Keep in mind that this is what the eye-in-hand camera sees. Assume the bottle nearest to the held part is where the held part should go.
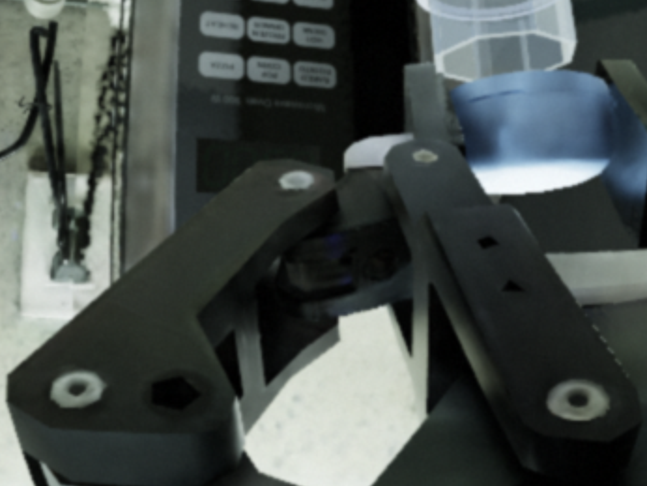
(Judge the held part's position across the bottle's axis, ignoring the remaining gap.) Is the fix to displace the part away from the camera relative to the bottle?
No

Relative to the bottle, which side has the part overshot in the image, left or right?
Right

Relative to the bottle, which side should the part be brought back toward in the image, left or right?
Left

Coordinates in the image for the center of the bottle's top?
(505, 59)

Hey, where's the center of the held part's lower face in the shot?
(523, 96)

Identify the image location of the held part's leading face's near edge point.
(520, 68)

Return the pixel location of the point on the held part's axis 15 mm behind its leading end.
(529, 173)

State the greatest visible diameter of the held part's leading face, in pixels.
170 px

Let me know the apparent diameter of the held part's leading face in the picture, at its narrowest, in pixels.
51 px

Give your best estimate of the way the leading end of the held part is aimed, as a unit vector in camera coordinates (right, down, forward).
[-0.02, -0.92, 0.39]

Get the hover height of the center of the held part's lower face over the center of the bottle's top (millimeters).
4 mm

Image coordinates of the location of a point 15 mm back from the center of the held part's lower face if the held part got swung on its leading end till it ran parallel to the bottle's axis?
(530, 173)

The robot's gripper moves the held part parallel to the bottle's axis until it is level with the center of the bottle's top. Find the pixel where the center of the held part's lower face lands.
(520, 75)
